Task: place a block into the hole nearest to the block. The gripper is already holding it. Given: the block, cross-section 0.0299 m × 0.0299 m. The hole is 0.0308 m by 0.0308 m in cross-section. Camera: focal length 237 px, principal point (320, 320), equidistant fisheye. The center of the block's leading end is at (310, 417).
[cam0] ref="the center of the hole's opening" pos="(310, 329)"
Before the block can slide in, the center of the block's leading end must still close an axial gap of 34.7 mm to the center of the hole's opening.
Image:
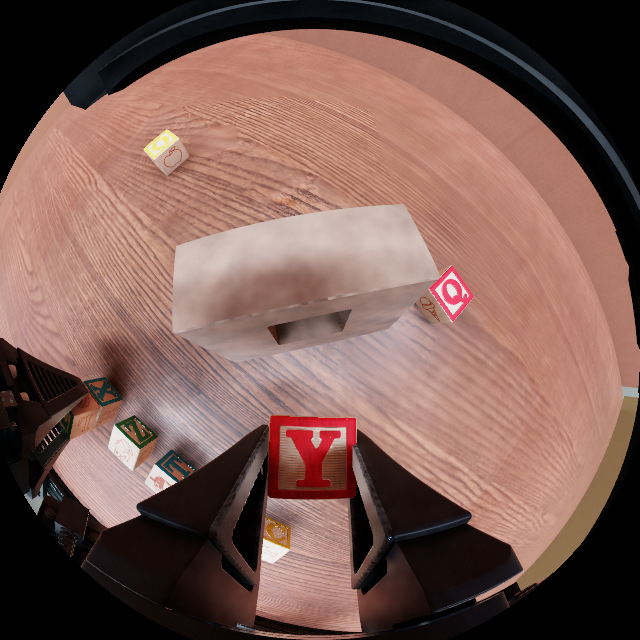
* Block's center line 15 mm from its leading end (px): (310, 454)
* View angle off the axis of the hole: 74°
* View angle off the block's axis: 88°
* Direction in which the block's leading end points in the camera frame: [0.01, -0.90, 0.44]
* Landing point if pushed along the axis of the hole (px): (292, 334)
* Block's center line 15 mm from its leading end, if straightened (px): (319, 452)

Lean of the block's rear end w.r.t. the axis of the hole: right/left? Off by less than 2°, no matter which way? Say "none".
Left

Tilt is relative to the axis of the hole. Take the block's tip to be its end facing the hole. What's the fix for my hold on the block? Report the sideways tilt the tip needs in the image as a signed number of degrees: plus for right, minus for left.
-14°

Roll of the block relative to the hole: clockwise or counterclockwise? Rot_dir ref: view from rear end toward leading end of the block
Clockwise

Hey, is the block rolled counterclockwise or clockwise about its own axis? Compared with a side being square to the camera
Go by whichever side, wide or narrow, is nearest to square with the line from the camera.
Clockwise

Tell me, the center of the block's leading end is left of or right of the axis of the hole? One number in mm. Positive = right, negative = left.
-7.7

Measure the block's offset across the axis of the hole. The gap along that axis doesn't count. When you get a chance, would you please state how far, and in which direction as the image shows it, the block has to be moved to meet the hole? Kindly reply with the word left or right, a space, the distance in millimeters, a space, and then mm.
right 7.7 mm

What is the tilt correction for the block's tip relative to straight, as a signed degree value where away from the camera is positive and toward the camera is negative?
-8°

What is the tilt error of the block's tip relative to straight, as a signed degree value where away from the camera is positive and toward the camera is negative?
+8°

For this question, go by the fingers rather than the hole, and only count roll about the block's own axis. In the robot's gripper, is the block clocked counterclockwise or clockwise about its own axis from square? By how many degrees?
5° clockwise
